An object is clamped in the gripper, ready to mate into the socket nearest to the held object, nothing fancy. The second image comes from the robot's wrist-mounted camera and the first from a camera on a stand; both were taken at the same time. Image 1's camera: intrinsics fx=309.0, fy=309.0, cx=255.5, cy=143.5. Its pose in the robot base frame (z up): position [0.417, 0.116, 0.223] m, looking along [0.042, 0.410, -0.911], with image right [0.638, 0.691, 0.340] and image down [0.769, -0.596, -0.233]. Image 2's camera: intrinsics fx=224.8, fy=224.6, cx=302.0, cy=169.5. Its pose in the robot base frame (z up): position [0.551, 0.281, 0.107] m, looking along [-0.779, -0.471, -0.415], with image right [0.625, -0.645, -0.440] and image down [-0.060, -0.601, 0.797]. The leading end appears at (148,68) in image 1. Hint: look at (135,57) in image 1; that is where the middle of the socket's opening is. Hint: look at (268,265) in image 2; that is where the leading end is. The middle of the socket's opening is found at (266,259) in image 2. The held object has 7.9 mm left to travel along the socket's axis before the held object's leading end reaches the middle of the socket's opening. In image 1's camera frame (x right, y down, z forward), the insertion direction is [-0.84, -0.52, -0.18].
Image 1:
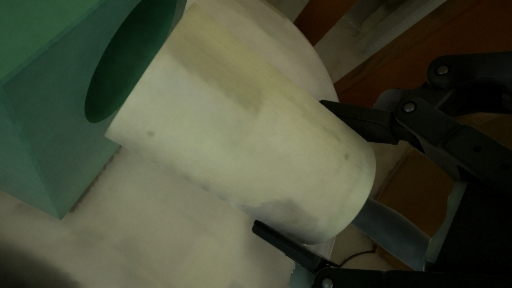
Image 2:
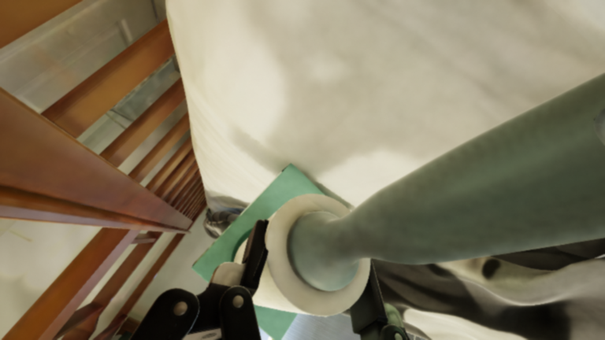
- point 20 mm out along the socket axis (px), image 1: (178,84)
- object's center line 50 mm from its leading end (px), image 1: (248,135)
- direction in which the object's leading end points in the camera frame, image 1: [-0.77, -0.52, -0.37]
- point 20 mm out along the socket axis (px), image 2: (271,261)
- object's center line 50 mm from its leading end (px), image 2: (289,259)
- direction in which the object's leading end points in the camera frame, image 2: [-0.41, 0.44, 0.80]
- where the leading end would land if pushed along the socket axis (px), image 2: (266,264)
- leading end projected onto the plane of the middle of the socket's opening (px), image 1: (130,57)
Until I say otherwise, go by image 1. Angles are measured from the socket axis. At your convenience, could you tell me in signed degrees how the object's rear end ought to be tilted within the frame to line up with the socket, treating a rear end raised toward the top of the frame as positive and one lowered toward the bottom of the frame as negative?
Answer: +2°
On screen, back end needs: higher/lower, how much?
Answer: Higher, 2°
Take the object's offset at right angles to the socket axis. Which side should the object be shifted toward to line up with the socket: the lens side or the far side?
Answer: the far side
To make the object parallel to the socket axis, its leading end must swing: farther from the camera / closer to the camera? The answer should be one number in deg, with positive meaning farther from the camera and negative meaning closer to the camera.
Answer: 11
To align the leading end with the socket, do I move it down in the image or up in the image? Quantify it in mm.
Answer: up, 1 mm
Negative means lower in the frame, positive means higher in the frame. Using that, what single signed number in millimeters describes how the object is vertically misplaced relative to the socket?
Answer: -1 mm
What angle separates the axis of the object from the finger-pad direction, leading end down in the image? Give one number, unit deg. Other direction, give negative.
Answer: -1
